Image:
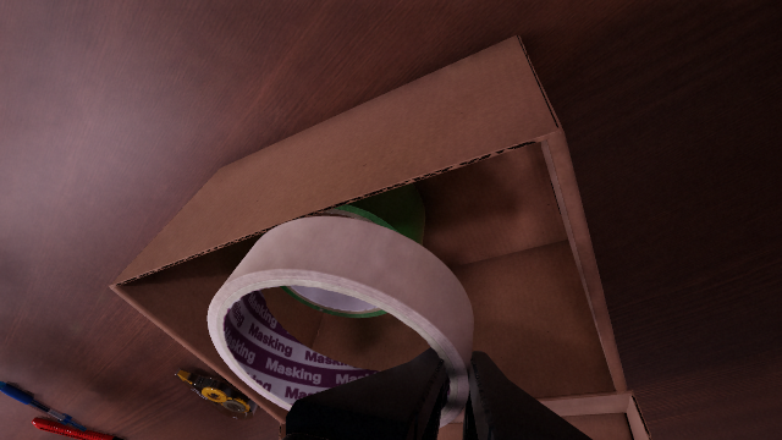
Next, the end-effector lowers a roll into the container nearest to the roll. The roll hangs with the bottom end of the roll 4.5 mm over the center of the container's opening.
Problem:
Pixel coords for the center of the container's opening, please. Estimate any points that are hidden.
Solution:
(362, 337)

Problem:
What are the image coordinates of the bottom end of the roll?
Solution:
(354, 310)

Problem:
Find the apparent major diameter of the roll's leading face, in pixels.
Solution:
237 px

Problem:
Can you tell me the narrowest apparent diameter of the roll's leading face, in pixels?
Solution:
149 px

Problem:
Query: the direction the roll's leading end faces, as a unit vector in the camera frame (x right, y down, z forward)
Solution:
[0.22, -0.59, 0.78]

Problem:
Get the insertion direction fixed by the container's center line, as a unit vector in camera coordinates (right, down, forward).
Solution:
[0.15, -0.62, 0.77]

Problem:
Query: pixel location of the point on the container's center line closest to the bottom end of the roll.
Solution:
(360, 346)

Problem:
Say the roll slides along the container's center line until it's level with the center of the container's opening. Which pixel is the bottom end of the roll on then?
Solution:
(357, 301)

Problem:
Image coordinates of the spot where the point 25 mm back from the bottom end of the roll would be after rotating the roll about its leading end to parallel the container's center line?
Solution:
(338, 370)

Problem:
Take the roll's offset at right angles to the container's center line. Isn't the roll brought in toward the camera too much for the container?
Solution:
Yes

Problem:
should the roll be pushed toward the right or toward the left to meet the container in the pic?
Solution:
toward the right

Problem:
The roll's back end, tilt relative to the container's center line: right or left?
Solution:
left

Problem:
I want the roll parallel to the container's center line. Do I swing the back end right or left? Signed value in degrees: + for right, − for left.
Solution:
4.7
